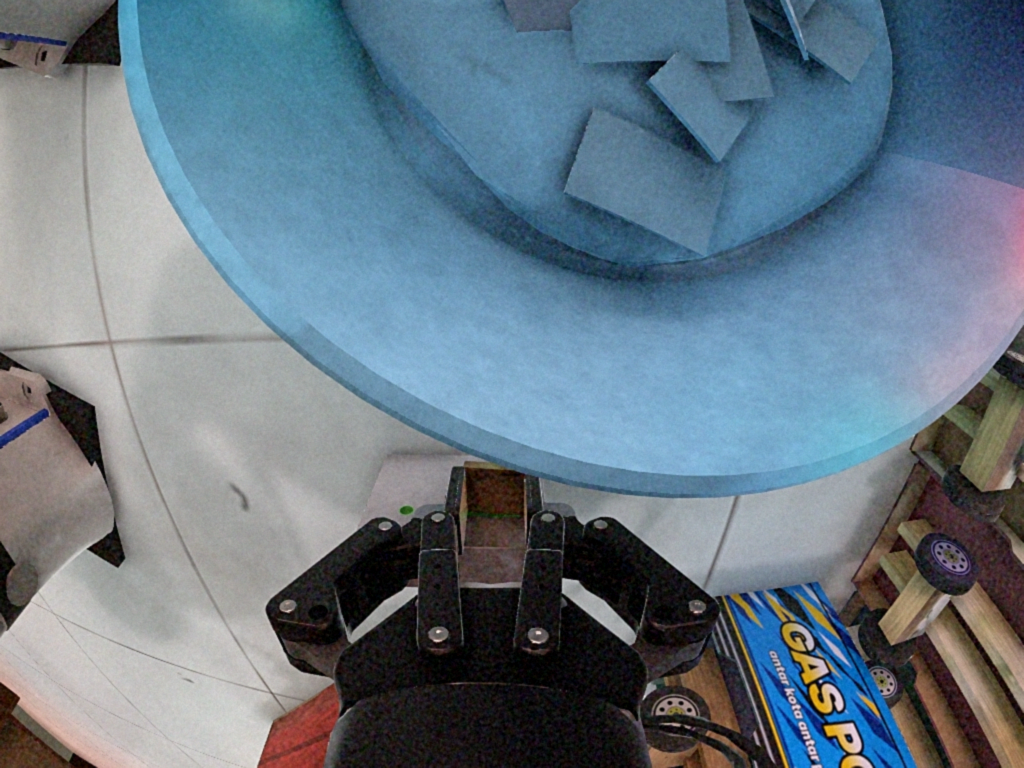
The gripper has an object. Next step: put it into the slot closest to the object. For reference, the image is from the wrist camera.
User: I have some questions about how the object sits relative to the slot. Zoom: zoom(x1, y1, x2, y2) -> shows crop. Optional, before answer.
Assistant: zoom(420, 410, 540, 530)
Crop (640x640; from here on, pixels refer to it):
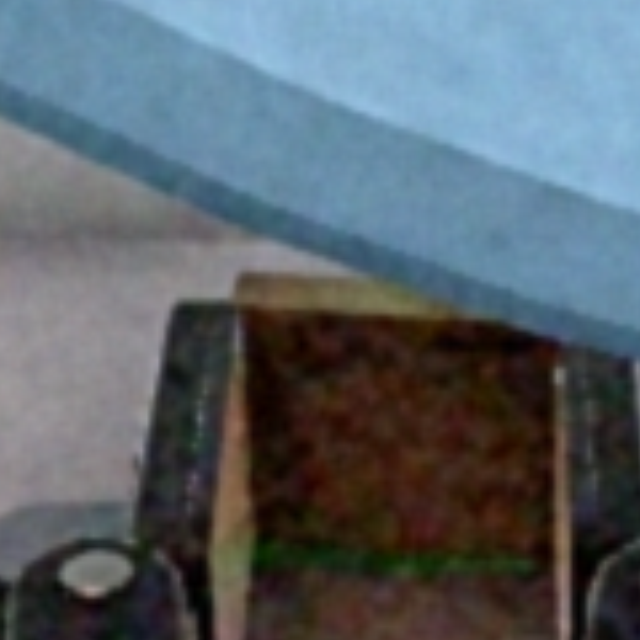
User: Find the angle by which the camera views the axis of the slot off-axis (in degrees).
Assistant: 50.0°
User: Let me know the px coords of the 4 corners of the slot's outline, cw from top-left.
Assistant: x=248, y=520, x=577, y=520, x=579, y=567, x=242, y=566
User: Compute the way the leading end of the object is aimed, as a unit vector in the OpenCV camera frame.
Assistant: [0.00, 0.93, 0.36]
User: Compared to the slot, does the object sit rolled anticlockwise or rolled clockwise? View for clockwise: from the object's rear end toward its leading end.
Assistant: Clockwise
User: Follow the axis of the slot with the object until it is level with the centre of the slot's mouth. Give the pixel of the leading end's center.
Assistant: x=407, y=544
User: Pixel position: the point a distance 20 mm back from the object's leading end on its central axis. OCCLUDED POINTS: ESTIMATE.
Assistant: x=403, y=339
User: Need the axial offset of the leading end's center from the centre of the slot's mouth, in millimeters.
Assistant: 1.1 mm
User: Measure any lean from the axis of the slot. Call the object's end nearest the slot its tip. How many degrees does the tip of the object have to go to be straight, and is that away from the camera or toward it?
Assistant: 3.4°, away from the camera
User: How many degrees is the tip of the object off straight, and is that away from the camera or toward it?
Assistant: 3.4°, toward the camera
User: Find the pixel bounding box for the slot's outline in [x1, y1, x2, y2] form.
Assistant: [242, 520, 579, 567]
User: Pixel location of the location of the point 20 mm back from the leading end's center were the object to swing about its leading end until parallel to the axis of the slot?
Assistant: x=400, y=347
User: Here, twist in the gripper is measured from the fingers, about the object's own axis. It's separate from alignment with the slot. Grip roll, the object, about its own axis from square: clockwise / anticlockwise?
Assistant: Clockwise
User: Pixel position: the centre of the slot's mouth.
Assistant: x=411, y=544
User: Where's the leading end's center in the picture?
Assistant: x=406, y=535
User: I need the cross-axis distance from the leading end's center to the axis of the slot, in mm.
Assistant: 0.4 mm
